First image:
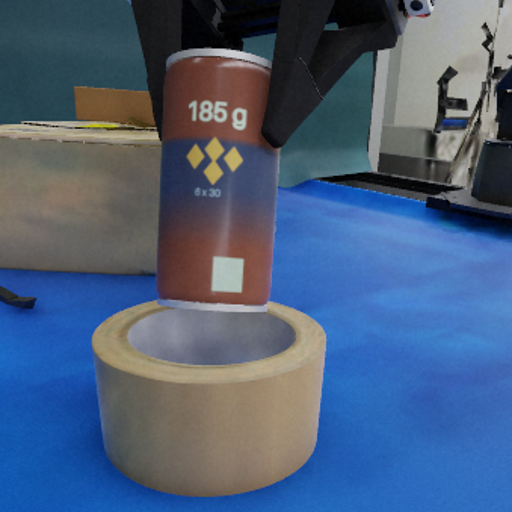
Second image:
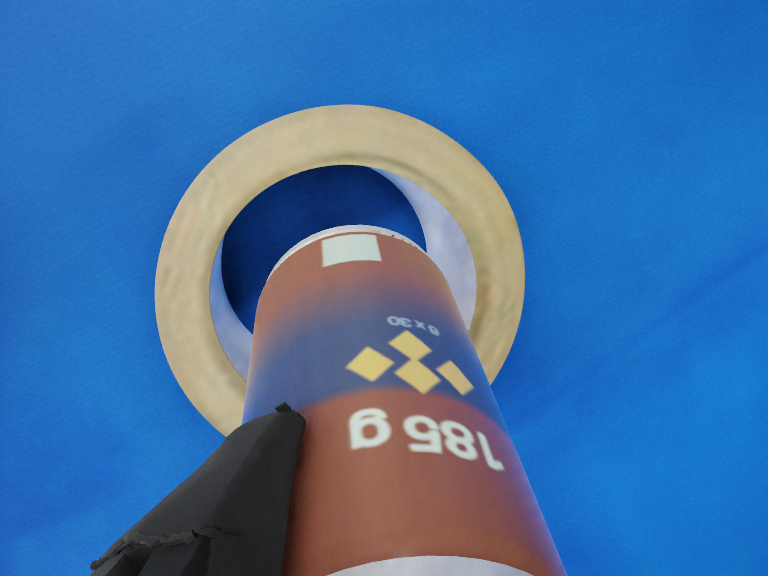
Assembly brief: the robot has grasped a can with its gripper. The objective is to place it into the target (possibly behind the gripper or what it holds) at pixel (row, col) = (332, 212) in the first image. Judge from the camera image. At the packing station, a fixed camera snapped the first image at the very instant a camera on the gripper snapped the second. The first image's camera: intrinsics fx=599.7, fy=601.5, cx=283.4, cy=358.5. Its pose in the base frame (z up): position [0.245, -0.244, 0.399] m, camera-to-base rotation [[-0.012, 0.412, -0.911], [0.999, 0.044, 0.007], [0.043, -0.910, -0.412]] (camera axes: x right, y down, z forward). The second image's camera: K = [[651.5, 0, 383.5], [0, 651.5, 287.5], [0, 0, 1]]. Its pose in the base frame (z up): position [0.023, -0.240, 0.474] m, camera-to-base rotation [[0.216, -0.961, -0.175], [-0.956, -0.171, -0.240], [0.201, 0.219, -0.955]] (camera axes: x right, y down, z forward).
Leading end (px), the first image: (212, 307)
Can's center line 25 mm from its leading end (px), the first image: (215, 251)
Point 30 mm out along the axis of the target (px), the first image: (212, 269)
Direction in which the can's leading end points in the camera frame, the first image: [-0.07, 0.99, 0.14]
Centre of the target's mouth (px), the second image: (348, 296)
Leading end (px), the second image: (354, 310)
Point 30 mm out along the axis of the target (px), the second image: (367, 324)
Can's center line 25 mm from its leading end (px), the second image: (362, 364)
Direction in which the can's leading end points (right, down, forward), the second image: [-0.11, -0.48, 0.87]
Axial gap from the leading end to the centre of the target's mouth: 12 mm
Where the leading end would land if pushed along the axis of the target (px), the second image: (348, 300)
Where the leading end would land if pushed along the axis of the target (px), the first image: (213, 331)
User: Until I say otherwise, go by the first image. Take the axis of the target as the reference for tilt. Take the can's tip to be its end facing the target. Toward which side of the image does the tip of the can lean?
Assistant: Left
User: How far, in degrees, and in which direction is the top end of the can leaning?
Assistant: 3.4° to the right
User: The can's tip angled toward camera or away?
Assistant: toward
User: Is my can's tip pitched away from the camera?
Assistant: No.
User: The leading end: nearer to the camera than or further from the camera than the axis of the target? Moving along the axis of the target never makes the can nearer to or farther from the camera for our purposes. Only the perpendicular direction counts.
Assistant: Further
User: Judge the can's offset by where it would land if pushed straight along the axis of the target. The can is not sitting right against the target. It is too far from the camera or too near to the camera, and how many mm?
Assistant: Too far from the camera, by 1 mm.
